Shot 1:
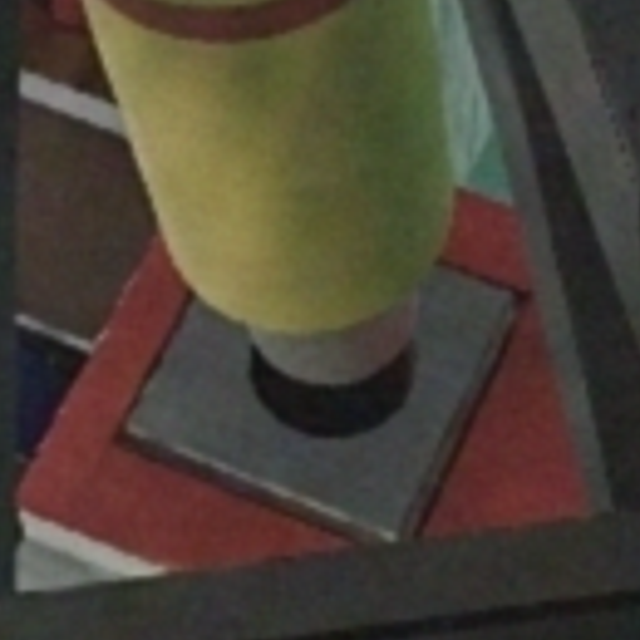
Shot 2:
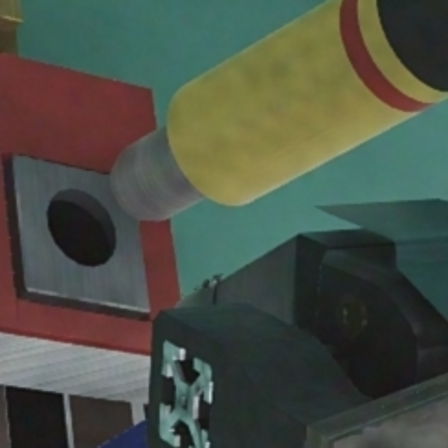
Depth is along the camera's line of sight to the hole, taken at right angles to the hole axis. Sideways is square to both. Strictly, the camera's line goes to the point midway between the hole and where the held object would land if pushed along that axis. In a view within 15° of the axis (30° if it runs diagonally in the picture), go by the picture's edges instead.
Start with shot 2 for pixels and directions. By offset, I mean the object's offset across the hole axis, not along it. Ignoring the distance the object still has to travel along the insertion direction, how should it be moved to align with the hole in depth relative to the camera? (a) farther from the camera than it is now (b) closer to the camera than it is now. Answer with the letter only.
b
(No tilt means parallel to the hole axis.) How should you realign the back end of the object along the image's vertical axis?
Tilt it up
